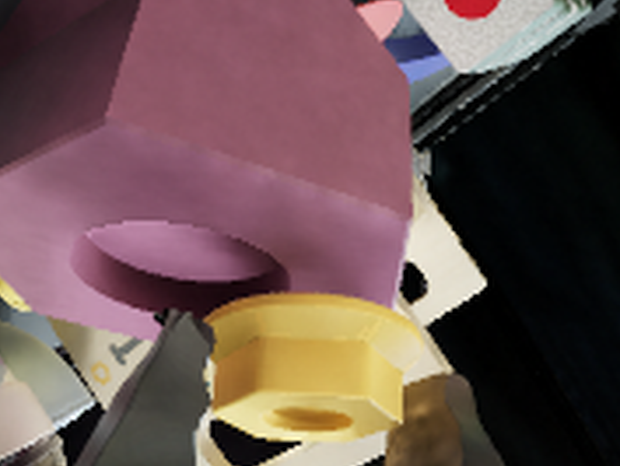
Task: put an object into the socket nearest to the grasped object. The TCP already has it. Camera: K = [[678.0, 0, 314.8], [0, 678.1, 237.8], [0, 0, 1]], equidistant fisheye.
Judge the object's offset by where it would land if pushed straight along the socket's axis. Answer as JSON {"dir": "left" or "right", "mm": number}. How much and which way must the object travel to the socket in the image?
{"dir": "left", "mm": 21.7}
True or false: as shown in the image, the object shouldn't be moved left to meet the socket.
False
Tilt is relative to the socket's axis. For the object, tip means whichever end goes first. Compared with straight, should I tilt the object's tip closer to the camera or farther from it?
Closer to the camera.
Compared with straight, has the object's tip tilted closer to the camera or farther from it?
Farther from the camera.
